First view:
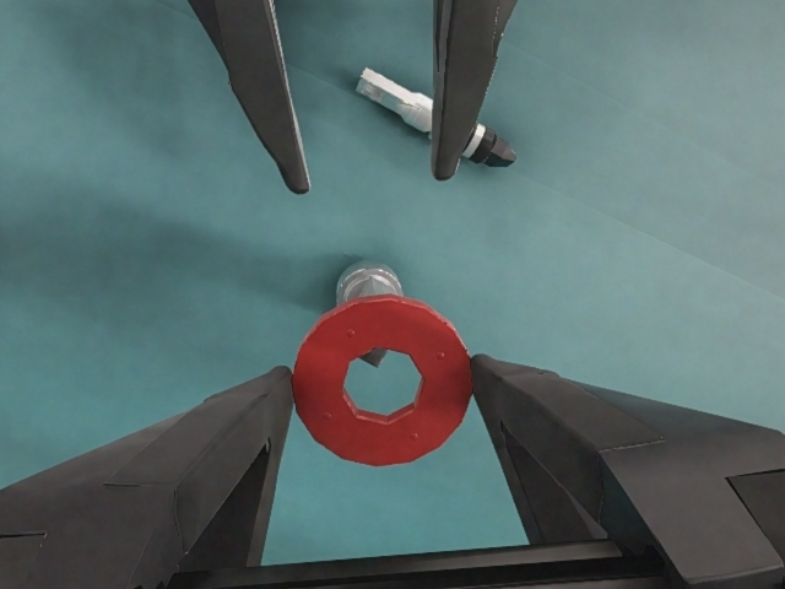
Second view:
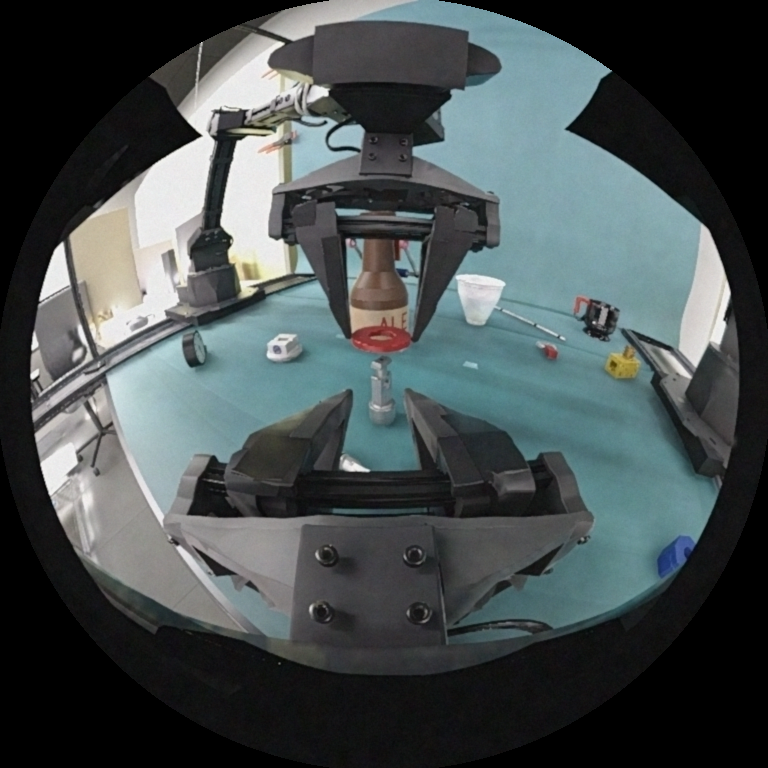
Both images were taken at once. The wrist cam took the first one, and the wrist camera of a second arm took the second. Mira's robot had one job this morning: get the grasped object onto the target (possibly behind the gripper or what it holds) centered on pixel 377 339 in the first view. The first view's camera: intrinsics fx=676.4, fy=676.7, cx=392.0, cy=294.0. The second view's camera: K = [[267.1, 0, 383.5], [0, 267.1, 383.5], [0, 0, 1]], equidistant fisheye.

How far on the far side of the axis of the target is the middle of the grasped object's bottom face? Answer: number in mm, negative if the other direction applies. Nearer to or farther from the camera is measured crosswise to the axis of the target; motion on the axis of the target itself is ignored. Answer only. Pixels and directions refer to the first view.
6
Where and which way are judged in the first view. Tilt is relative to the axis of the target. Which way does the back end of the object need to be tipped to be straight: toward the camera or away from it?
The back end needs to be tipped toward the camera.
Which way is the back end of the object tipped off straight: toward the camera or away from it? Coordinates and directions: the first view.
The back end is tipped away from the camera.
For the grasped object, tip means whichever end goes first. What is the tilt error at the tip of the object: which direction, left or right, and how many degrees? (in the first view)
Right, 2.2°
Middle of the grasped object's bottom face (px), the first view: (382, 378)
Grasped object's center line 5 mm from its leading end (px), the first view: (383, 386)
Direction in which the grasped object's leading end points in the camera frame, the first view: [-0.05, -0.28, 0.96]
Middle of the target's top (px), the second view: (381, 359)
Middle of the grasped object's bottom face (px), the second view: (381, 340)
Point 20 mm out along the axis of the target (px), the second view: (381, 334)
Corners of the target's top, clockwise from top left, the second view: (371, 361), (382, 354), (390, 357), (380, 364)
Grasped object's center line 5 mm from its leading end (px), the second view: (381, 334)
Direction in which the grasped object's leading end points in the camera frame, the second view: [-0.02, 0.86, 0.51]
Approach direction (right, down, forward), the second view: [0.01, 0.84, 0.54]
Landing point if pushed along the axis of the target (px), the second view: (381, 355)
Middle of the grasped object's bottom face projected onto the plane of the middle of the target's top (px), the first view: (379, 361)
